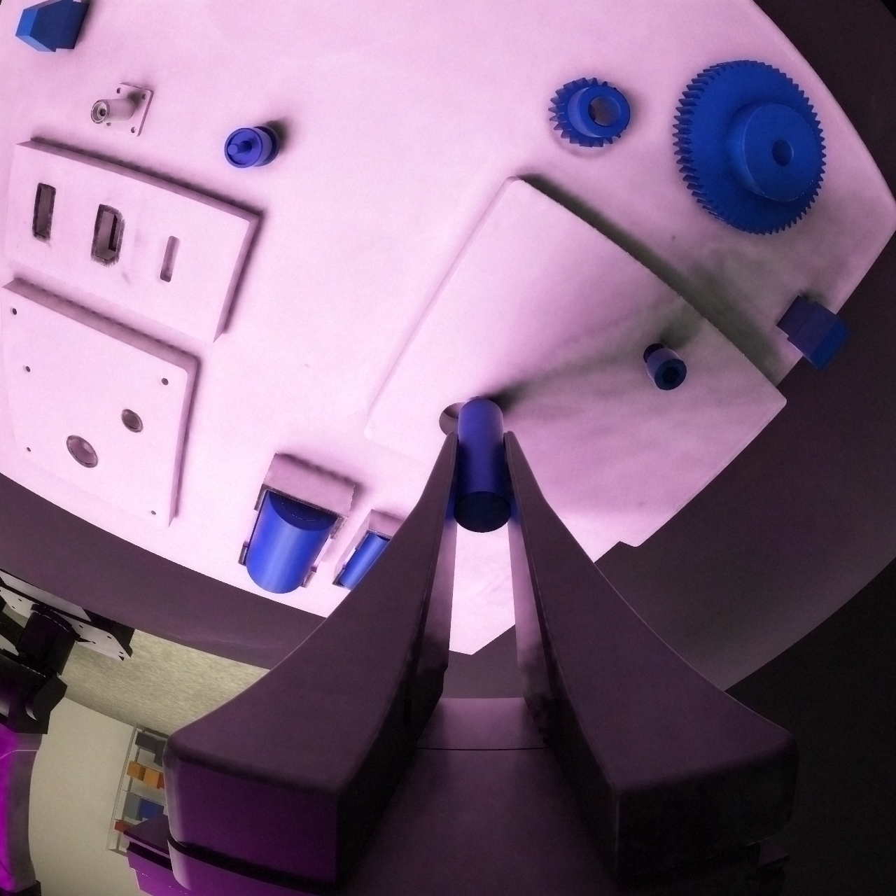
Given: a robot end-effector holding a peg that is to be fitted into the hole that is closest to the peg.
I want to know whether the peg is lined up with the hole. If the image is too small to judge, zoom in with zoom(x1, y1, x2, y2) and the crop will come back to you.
zoom(390, 340, 580, 530)
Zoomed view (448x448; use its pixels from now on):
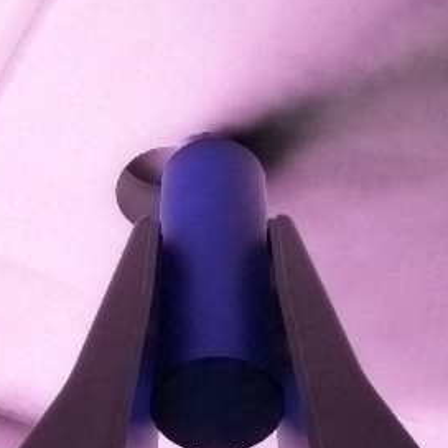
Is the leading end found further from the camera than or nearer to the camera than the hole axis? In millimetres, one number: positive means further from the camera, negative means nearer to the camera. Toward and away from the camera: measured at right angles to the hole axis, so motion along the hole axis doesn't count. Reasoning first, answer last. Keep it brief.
Leading end at [213, 181], hole at [170, 192]
Gap along the axis ≈ 2.7 mm
Pushed straight in, it lands at [212, 171]
Its miss has a component of 17.7 px nearer to the camera
Scale that way ≈ 5.32 px/mm
Offset = 17.7 / 5.32 = 3.3 mm
Answer: -3.3
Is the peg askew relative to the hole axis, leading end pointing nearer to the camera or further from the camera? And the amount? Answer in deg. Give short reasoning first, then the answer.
If it were straight, the peg would be seen about 35° from end-on
It's seen about 32° from end-on
Its back end leans 35 - 32 = 3° nearer to the camera, so its leading end points further from the camera
Answer: 3° further
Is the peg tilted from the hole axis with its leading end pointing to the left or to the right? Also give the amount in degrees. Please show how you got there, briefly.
Leading end at [213, 181]
30 mm back along its center line: [215, 306]
If it were straight, that would be at [229, 315]
The difference has a component of 12.7 px to the left
At about 7.78 px/mm, that's 12.7 / 7.78 = 1.6 mm
Its back end leans asin(1.6 / 30) = 3° that way, so its leading end points to the right
Answer: 3° right
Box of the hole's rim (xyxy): [116, 146, 225, 235]
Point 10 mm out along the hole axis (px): [173, 232]
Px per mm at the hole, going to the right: 6.4
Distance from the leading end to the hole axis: 7.4 mm
